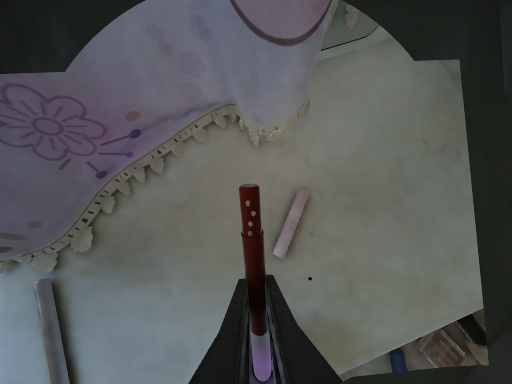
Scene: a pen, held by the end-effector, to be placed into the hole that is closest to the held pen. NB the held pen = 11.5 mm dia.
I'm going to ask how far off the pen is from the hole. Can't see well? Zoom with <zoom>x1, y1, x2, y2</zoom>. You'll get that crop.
<zoom>220, 284, 320, 384</zoom>
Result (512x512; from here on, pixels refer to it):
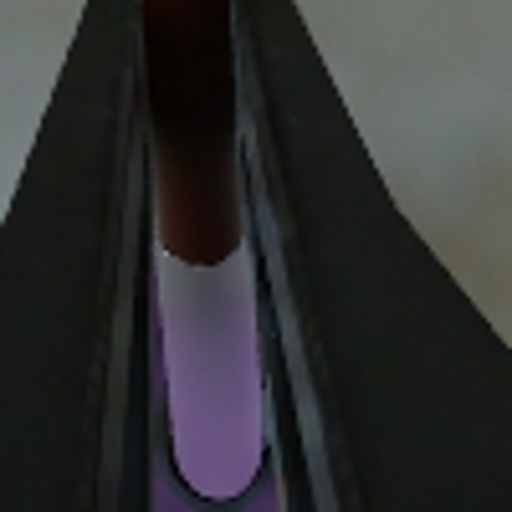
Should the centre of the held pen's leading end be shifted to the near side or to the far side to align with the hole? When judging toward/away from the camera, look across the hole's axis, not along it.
Far side
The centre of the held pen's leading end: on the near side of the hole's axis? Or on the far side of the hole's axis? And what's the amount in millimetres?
Near side, 3.1 mm
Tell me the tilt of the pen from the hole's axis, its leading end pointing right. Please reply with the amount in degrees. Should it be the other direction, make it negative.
-1
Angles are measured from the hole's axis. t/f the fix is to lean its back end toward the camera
true
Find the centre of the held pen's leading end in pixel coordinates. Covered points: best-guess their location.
(218, 442)
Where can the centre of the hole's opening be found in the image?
(216, 426)
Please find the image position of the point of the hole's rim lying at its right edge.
(270, 417)
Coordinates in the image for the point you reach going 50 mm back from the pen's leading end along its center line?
(197, 157)
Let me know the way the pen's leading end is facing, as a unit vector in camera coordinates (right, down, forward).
[0.06, 0.96, 0.28]
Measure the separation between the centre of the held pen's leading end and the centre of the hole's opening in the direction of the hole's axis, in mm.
3.4 mm
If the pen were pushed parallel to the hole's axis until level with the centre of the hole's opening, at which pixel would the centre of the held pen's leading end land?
(220, 456)
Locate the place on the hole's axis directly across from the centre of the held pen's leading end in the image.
(215, 412)
